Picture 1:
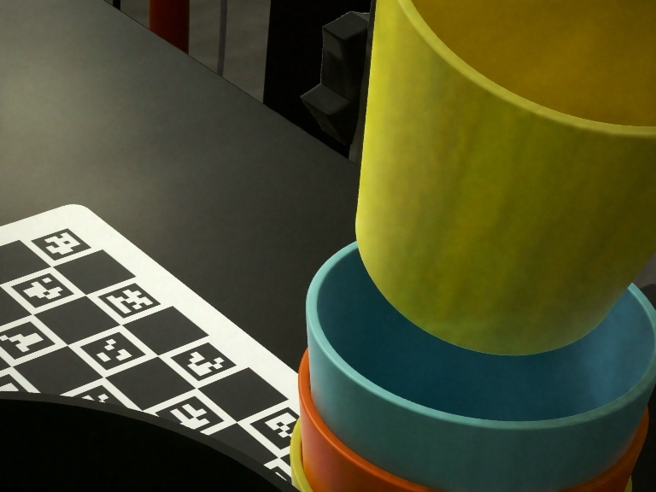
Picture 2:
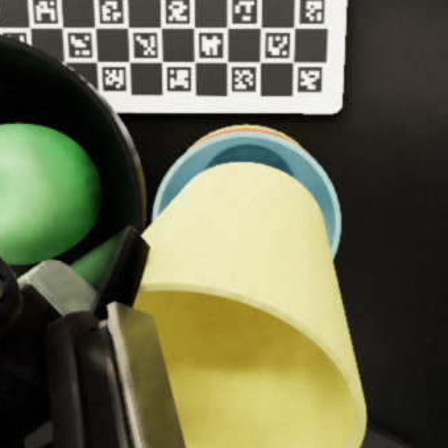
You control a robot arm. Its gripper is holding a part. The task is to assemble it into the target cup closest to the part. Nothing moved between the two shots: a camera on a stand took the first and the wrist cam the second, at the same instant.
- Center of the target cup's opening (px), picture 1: (485, 316)
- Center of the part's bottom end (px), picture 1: (487, 248)
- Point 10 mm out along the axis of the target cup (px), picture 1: (491, 277)
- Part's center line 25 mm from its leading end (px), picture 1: (517, 172)
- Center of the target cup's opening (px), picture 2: (246, 226)
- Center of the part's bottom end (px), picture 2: (248, 228)
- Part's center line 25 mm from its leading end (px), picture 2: (237, 269)
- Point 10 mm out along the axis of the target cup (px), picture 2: (245, 233)
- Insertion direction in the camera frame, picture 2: [0.03, -0.20, 0.98]
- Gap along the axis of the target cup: 0.0154 m
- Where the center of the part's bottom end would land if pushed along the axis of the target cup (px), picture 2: (248, 219)
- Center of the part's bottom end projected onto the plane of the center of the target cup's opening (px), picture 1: (478, 307)
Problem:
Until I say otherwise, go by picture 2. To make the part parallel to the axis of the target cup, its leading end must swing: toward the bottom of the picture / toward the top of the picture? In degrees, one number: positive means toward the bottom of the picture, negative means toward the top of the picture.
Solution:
+18
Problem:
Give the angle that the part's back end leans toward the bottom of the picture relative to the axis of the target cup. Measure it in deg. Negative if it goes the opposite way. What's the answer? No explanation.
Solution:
+18
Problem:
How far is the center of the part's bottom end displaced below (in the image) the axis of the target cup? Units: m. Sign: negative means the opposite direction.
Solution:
-0.0032
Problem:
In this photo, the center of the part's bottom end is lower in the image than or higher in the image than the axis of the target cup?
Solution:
Higher
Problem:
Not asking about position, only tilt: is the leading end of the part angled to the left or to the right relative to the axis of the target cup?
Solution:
Right
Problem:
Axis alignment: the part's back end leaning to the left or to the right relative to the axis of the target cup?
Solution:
Left
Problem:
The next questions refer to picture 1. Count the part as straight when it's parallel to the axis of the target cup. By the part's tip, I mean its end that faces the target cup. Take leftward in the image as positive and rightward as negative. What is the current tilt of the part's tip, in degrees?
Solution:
8°
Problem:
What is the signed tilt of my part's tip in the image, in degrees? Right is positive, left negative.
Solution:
-8°
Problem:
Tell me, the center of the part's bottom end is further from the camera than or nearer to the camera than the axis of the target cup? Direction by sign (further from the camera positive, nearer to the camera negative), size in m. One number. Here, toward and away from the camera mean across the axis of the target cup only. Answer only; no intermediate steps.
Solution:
+0.0028
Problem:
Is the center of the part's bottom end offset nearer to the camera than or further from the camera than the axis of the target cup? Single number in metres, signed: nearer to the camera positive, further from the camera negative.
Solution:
-0.0028
